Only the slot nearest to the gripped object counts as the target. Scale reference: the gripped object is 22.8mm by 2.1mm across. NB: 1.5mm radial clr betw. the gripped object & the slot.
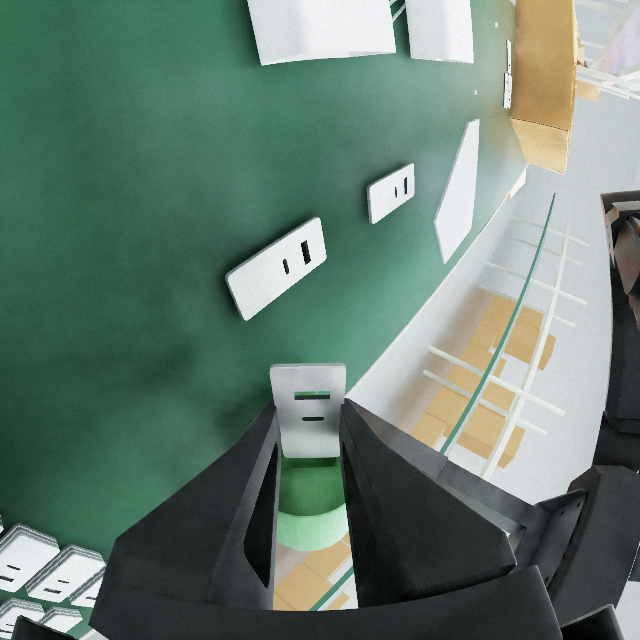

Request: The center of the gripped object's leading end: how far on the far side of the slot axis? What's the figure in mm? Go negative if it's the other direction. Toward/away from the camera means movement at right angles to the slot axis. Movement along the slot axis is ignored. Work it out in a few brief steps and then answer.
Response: Leading end at (312, 455), slot at (305, 462)
Gap along the axis ≈ 2.7 mm
Pushed straight in, it lands at (312, 459)
Its miss has a component of 3.2 px further from the camera
Scale that way ≈ 2.02 px/mm
Offset = 3.2 / 2.02 = 1.6 mm
Answer: 1.6
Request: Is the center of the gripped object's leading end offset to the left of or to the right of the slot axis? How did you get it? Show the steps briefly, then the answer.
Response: Leading end at (312, 455), slot at (305, 462)
Gap along the axis ≈ 2.7 mm
Pushed straight in, it lands at (312, 459)
Its miss has a component of 7.1 px to the right
Scale that way ≈ 2.42 px/mm
Offset = 7.1 / 2.42 = 2.9 mm
Answer: right
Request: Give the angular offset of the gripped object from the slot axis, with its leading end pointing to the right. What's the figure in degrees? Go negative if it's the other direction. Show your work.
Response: Leading end at (312, 455)
50 mm back along its center line: (307, 367)
If it were straight, that would be at (310, 366)
The difference has a component of 2.7 px to the left
At about 3.38 px/mm, that's 2.7 / 3.38 = 0.8 mm
Its rear end leans asin(0.8 / 50) = 1° that way, so its leading end points to the right
Answer: 1
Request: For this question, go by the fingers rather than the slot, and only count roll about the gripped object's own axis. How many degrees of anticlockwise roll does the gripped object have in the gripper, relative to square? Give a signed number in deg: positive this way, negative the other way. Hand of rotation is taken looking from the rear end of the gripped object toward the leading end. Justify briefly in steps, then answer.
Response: Across its leading end, its midline runs from (284, 455) to (339, 454)
Square in the fingers, that would run from (284, 456) to (339, 454)
So it's rolled about 0°
Answer: 0
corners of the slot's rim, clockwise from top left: (274, 457), (336, 456), (337, 466), (273, 468)
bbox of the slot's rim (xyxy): [273, 456, 337, 468]
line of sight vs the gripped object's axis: 31°
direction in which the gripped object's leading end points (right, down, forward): [0.01, 0.82, 0.57]
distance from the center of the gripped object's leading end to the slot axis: 3.3 mm
